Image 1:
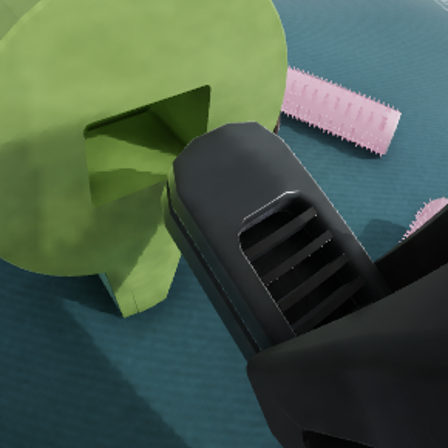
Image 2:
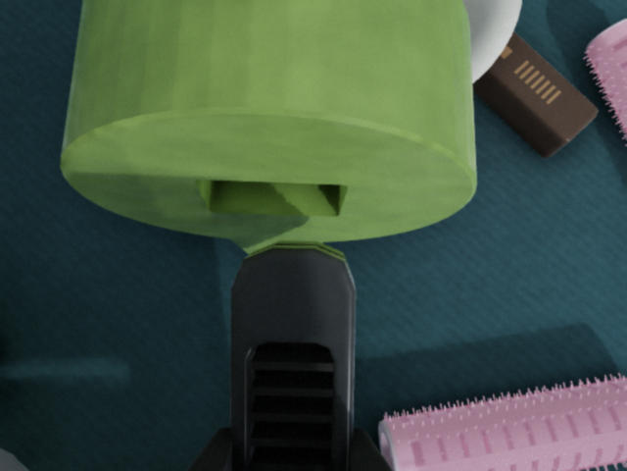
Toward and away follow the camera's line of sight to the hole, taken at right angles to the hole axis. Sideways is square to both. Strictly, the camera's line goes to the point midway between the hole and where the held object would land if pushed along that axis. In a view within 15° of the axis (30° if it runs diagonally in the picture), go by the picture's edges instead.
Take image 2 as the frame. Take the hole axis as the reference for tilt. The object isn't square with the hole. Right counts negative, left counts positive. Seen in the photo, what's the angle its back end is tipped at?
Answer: -2°

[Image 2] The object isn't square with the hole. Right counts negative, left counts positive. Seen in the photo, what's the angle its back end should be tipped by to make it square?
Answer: 2°

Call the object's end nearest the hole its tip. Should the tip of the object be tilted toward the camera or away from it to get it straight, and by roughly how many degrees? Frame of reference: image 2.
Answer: Away from the camera, 18°

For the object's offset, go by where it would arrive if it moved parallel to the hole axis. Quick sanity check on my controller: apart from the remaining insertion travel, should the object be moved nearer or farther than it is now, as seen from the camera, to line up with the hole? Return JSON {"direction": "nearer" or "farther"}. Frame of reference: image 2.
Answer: {"direction": "farther"}

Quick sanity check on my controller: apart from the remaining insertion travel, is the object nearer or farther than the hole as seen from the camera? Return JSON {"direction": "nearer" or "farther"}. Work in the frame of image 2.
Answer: {"direction": "nearer"}

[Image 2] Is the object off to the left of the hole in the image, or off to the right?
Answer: It's off to the right.

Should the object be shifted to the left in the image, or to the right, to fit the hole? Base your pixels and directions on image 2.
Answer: It should be shifted to the left.
